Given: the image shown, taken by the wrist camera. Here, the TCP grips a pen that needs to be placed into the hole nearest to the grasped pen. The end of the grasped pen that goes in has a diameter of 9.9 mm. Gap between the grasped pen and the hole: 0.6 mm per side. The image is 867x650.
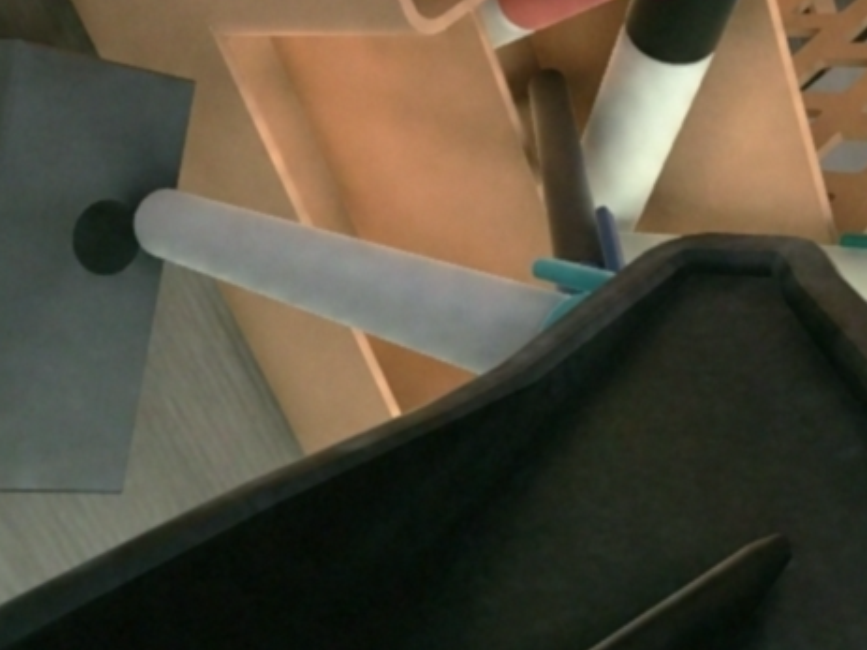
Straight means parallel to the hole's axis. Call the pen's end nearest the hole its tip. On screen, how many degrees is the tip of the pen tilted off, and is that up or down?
2°, up
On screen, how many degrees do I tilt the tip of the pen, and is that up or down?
2°, down
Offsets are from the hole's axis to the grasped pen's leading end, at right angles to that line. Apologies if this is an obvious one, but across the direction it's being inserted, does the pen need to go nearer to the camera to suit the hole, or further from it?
nearer
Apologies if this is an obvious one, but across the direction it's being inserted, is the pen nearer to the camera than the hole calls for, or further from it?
further
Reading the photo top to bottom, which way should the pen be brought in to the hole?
Toward the bottom
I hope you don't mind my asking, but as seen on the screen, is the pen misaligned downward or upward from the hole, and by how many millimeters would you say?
Upward, 4.3 mm
